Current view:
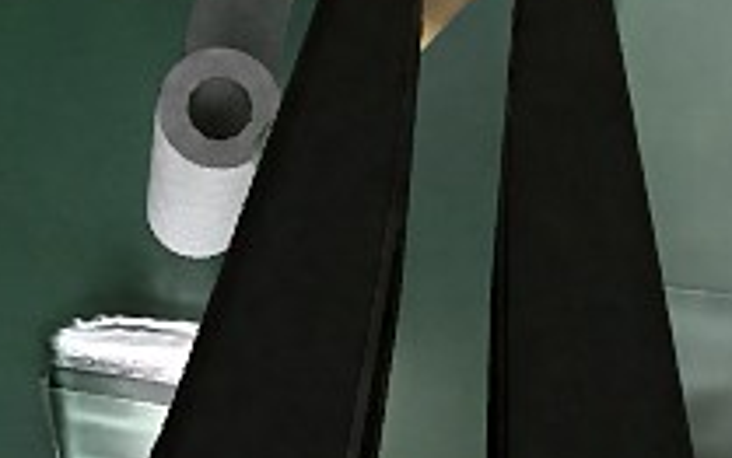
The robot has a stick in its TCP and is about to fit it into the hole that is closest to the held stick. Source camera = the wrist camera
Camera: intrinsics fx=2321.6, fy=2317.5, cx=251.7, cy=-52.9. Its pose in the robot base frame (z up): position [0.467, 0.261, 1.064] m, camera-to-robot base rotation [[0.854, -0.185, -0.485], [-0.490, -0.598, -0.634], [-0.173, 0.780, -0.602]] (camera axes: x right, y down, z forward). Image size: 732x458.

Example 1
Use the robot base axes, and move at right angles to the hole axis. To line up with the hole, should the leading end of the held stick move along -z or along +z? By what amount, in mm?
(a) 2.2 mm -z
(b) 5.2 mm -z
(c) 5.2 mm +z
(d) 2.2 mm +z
b
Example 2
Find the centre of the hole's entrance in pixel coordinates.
[219, 108]
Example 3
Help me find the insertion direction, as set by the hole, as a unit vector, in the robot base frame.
[-0.57, -0.75, -0.35]
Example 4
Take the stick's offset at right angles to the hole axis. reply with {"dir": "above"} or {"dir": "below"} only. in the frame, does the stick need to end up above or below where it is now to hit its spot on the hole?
{"dir": "above"}
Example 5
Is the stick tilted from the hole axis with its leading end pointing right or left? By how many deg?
Can't tell exactly from this view: somewhere between 57 deg left and 11 deg right. I'd look again from closer, or from another side.
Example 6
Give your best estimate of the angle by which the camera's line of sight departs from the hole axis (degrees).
13 deg
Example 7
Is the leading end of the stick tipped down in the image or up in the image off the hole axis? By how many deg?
Unclear from this view: somewhere between 23 deg up and 45 deg down. I'd look again from closer, or from another side.
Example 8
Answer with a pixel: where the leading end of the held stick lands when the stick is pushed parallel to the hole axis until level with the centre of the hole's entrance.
[269, 183]
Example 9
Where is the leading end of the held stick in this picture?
[280, 155]
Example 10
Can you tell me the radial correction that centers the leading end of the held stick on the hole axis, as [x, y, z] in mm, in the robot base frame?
[-3.2, 4.9, -5.2]
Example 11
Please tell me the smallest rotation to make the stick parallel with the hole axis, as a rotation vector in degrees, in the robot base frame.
[-2, 0, 4]
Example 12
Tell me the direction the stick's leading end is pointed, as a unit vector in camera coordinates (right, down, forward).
[-0.12, 0.25, 0.96]
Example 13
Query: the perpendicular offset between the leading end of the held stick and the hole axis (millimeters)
7.8 mm
